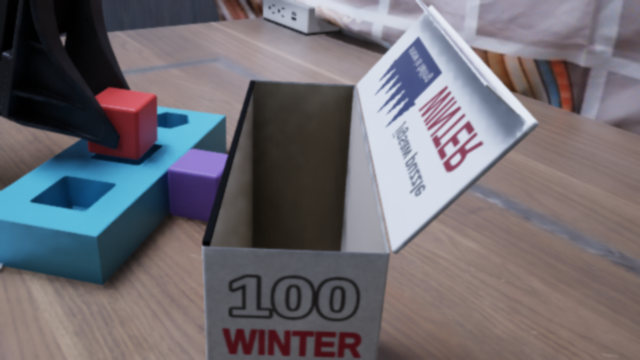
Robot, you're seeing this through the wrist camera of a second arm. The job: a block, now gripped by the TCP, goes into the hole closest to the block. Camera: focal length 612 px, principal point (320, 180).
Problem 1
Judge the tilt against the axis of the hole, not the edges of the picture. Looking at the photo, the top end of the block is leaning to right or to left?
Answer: right
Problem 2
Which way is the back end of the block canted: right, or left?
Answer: It's canted right.
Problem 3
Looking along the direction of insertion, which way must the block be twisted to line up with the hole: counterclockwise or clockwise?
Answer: clockwise
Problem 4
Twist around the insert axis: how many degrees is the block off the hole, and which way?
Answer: 5°, counterclockwise
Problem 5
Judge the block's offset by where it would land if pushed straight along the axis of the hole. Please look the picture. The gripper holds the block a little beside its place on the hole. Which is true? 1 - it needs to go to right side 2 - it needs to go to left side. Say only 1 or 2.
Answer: 1
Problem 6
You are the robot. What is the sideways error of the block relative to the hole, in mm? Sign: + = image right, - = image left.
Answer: -2.3 mm
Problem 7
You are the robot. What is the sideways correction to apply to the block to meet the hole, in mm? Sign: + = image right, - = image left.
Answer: +2.3 mm
